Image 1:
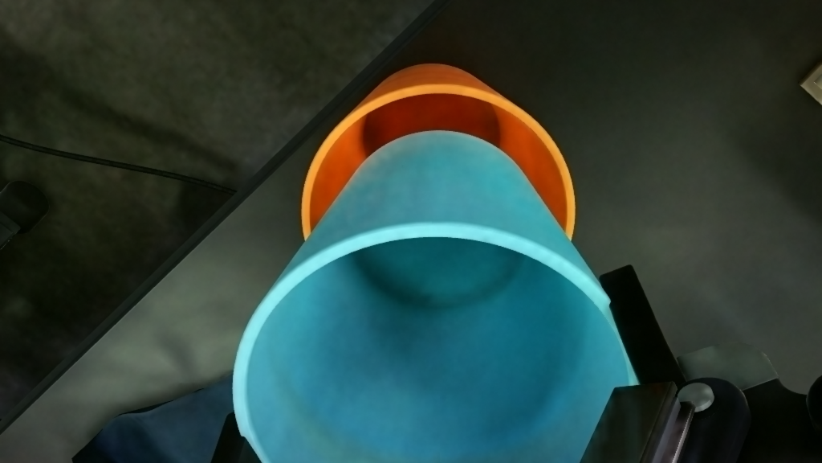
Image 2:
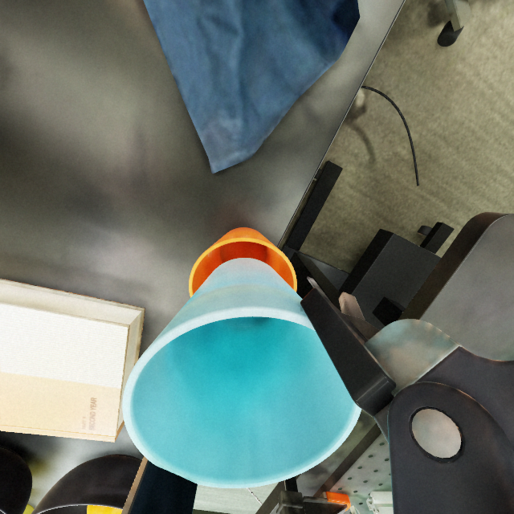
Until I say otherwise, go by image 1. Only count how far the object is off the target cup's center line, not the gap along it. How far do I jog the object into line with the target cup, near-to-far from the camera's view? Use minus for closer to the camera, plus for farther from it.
+1 mm

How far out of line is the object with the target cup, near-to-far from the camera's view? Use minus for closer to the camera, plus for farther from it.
-1 mm

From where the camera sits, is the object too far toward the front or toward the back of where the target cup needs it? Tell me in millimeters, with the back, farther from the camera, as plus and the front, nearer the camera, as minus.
-1 mm

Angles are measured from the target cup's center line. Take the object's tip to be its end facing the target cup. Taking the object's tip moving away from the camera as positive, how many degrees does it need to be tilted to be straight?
2°

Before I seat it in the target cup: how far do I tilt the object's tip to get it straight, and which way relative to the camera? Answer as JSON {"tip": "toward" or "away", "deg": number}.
{"tip": "away", "deg": 2}

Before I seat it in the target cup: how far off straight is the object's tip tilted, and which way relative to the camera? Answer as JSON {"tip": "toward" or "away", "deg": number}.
{"tip": "toward", "deg": 2}

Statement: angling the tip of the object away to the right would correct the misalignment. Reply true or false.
false
